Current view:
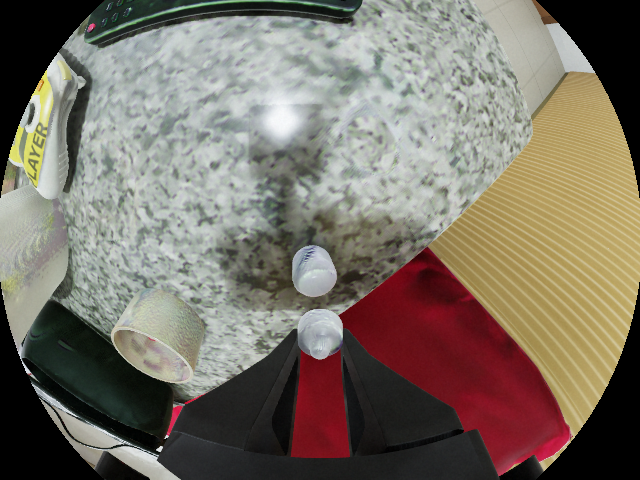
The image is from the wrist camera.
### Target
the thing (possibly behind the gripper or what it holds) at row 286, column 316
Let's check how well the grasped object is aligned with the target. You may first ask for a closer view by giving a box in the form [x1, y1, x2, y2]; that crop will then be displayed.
[250, 260, 380, 390]
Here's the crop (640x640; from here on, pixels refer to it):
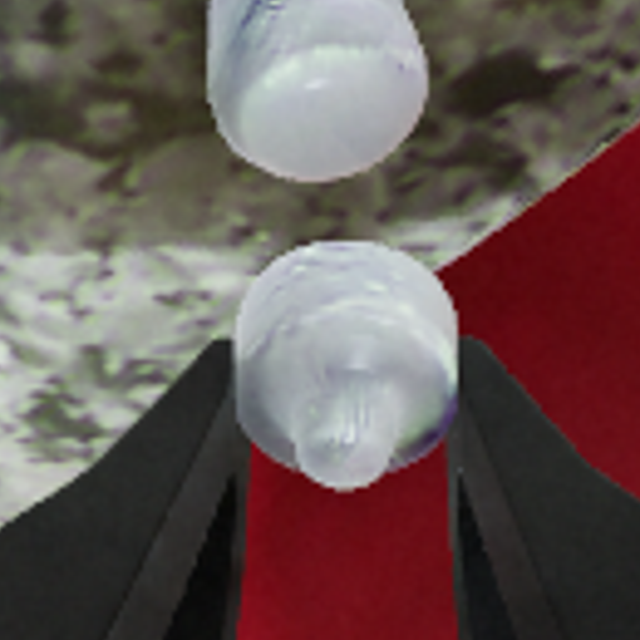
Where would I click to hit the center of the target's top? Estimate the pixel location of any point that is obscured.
(328, 130)
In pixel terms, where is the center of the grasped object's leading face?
(347, 324)
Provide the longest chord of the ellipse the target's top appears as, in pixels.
132 px
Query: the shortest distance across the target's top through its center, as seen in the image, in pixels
101 px
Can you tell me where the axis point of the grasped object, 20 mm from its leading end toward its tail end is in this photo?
(343, 456)
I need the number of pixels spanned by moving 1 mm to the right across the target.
7.8
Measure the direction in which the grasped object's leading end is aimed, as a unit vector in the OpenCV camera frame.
[0.02, -0.28, 0.96]
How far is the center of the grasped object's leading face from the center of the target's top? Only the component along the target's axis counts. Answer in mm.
32.4 mm
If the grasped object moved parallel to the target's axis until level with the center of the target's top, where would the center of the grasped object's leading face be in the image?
(310, 134)
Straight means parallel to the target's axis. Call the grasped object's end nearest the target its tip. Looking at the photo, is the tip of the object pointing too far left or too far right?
It's pointing too far right.
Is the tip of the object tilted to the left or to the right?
The tip is tilted to the right.
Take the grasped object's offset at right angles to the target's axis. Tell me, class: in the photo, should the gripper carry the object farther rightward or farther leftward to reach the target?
It should carry it farther rightward.
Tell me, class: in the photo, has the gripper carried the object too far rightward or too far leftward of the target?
It has carried it too far leftward.
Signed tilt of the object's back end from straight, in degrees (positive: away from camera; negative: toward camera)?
-11.9°
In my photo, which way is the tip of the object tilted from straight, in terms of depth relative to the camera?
Away from the camera
